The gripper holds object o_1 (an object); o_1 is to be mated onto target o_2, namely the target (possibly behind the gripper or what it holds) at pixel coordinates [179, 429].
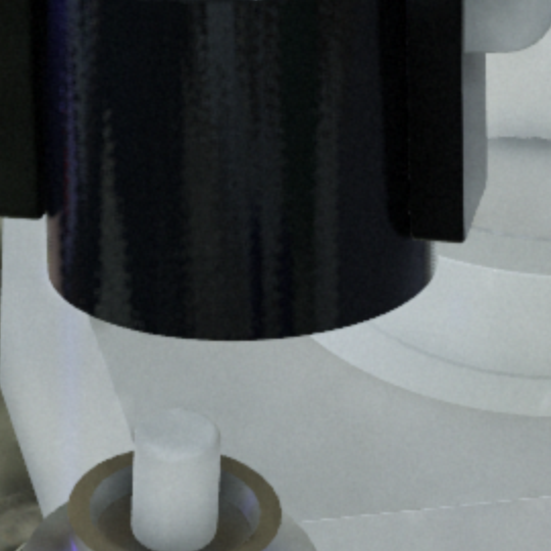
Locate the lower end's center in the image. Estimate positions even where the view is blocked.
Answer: (242, 264)
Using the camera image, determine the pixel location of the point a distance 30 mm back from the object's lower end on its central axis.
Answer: (237, 52)
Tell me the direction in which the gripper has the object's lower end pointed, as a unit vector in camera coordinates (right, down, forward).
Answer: [0.01, 0.91, 0.41]
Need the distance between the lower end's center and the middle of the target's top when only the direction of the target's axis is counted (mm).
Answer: 33.1 mm
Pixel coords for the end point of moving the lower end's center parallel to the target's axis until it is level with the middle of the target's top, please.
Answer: (230, 462)
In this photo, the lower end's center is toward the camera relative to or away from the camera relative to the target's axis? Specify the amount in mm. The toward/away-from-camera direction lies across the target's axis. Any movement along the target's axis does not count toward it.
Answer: toward, 7.1 mm
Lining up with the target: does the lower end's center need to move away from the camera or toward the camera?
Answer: away
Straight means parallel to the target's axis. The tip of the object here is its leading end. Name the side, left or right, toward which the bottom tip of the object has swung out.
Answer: right
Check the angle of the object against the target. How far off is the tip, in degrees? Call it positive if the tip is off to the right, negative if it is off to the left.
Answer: +4.7°
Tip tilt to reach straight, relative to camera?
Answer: 11.8° away from the camera.
